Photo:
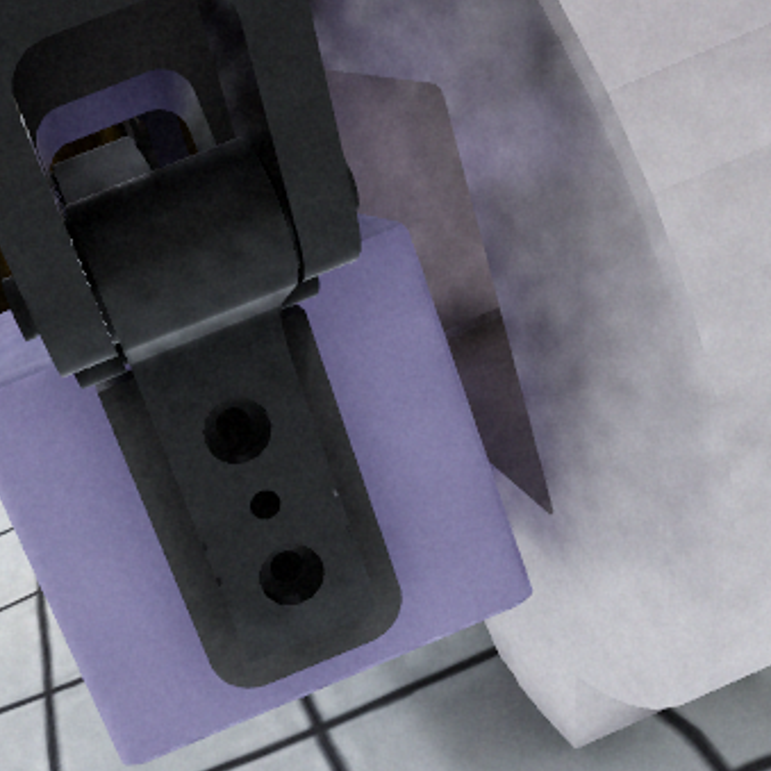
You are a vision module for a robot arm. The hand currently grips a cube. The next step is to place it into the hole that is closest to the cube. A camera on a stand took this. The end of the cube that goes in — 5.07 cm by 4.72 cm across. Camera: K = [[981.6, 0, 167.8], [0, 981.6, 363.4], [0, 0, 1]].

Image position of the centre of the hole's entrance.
[400, 262]
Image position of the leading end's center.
[397, 368]
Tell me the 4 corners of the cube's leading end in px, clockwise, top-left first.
[289, 193], [412, 218], [540, 601], [387, 461]
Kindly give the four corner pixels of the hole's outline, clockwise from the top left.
[281, 63], [441, 84], [555, 519], [377, 364]
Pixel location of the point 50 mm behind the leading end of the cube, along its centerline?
[49, 518]
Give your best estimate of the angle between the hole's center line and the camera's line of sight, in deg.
74°
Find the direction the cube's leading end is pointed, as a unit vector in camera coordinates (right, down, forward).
[0.92, -0.39, 0.03]
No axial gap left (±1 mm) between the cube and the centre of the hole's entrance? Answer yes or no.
no
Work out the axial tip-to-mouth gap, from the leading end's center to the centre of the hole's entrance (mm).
4.1 mm
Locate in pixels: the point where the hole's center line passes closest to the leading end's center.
[371, 275]
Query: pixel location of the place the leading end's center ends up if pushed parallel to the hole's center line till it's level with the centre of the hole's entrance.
[425, 356]
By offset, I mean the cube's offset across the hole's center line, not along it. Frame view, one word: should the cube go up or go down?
up
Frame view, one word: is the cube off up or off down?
down
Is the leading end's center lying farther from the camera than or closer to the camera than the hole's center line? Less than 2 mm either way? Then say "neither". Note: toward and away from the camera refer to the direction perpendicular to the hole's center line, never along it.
farther
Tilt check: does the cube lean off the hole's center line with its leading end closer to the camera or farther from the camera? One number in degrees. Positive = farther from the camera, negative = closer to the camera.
0
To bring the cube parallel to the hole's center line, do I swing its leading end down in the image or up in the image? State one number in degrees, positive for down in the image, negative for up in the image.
0
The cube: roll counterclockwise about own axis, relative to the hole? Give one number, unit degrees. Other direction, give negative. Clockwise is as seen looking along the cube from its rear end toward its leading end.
7
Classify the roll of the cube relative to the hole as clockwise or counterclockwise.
counterclockwise
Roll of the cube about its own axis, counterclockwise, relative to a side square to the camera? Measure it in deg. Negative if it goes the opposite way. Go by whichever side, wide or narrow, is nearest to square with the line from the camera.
-20
